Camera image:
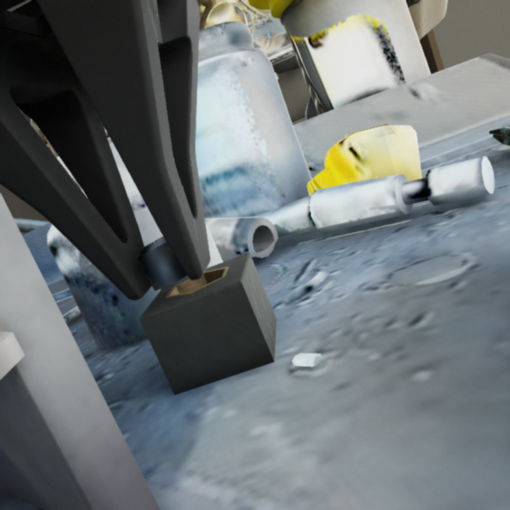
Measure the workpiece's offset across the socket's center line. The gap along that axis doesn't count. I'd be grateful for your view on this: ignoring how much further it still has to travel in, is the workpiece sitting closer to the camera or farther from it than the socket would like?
farther

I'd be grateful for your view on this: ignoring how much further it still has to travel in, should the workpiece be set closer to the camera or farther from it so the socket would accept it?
closer

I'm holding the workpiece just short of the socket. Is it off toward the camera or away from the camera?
It's off away from the camera.

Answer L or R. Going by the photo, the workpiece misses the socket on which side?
L

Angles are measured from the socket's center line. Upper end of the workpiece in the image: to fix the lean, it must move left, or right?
right

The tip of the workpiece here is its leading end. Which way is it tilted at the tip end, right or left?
right

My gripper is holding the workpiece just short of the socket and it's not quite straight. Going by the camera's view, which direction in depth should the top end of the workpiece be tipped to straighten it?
Toward the camera
